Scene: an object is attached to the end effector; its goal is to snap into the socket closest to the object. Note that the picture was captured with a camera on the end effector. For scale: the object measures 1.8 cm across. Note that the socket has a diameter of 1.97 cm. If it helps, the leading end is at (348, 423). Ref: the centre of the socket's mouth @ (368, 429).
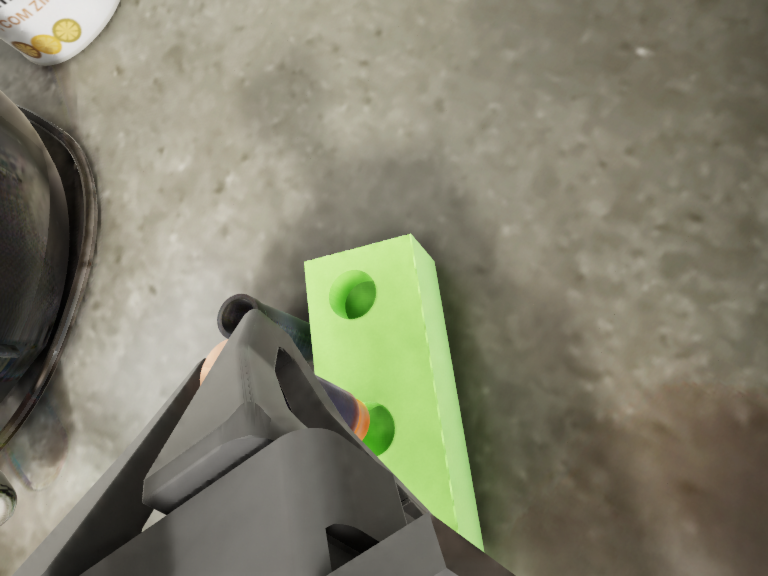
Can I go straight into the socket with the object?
No. Tilt the object's back end 9° down in the image and 12° towards the camera, pivoting on its leading end. Shift the object 1 mm down in the image and 2 mm away from the camera. Then push it straight in.
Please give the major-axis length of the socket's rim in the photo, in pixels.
56
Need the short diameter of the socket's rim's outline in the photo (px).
51
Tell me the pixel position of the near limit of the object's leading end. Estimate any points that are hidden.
(370, 425)
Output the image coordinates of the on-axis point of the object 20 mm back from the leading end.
(312, 407)
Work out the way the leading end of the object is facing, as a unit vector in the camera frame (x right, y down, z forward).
[0.49, 0.41, 0.77]
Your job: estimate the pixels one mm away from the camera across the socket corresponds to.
2.6
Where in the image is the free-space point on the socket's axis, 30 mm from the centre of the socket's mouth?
(335, 425)
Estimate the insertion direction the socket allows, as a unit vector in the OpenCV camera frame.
[0.33, 0.26, 0.91]
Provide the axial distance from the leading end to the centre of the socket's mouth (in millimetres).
25
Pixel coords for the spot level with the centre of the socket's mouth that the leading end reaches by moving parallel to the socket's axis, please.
(375, 427)
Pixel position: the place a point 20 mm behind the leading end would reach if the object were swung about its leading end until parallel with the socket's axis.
(321, 420)
